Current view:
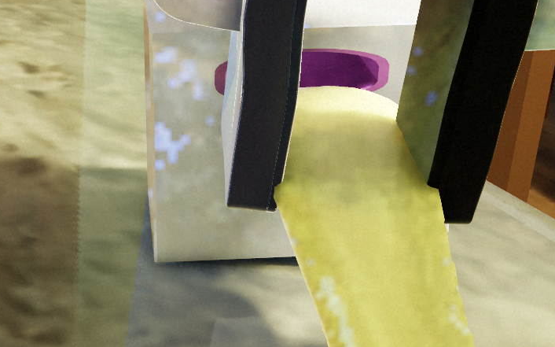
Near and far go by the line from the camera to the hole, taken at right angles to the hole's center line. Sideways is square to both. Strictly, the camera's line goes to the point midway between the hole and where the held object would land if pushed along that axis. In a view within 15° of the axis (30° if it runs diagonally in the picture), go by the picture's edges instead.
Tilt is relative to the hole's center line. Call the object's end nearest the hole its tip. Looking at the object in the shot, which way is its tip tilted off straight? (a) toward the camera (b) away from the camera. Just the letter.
b
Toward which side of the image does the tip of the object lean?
Right
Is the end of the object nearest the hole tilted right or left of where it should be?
right
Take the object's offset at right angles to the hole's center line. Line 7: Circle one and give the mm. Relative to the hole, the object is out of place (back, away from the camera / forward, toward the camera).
Forward, toward the camera, 3.1 mm
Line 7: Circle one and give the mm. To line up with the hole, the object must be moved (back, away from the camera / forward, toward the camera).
Back, away from the camera, 3.1 mm
